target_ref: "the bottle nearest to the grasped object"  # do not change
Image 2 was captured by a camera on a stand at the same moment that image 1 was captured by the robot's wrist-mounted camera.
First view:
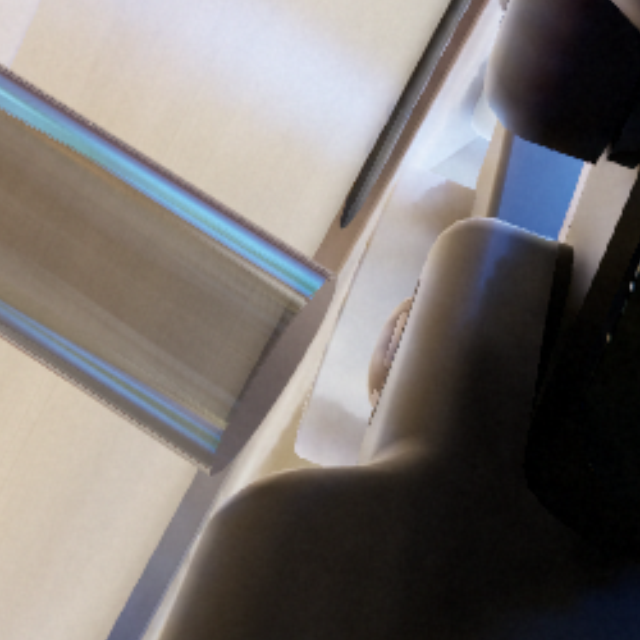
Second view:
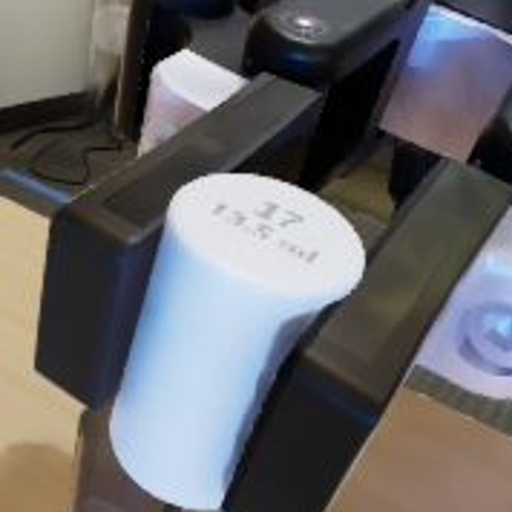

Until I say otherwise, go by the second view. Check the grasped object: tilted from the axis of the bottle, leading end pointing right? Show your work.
Leading end at (190, 438)
20 mm back along its center line: (243, 294)
If it were straight, that would be at (227, 270)
The difference has a component of 18.5 px right
At about 11.24 px/mm, that's 18.5 / 11.24 = 1.6 mm
Its tail end leans asin(1.6 / 20) = 5° that way, so its leading end points left
So: No

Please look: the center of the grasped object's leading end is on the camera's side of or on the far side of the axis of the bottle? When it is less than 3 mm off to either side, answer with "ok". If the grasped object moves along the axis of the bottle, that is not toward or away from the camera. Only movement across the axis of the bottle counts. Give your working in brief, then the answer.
The second view: leading end at (190, 438), bottle at (138, 427)
The first view: leading end at (352, 307), bottle at (276, 375)
Let g be the gap along the axis, d the offset away from the second view's camera, and s the offset to the right in the second view
s ≈ 5.6 mm
In the second view it looks -0.2 mm out along the axis: 0.77 g + 0.64 d - 0.03 s = -0.2
In the first view it looks 1.6 mm out along the axis: 0.99 g - 0.08 d - 0.1 s = 1.6
Solving: g = 2.0 mm, d = -2.4 mm
So: ok

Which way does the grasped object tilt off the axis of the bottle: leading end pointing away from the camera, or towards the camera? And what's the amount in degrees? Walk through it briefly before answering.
Leading end at (190, 438)
20 mm back along its center line: (243, 294)
If it were straight, that would be at (227, 270)
The difference has a component of 17.0 px towards the camera
At about 5.26 px/mm, that's 17.0 / 5.26 = 3.2 mm
Its tail end leans asin(3.2 / 20) = 9° that way, so its leading end points away from the camera
So: Away, 9°

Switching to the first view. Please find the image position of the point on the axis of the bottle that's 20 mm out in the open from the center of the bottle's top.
(580, 571)

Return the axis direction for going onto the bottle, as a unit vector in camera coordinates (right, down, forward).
[-0.85, -0.49, 0.20]

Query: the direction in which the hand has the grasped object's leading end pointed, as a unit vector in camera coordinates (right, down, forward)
[-0.93, -0.35, 0.13]

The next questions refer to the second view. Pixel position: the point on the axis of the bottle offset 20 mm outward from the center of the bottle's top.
(167, 266)

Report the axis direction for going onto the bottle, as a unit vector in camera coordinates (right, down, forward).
[-0.14, 0.87, 0.48]

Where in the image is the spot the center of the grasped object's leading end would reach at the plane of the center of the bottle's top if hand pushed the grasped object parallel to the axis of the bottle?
(187, 453)

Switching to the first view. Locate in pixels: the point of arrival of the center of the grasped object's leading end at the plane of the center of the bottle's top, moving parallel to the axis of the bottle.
(322, 288)
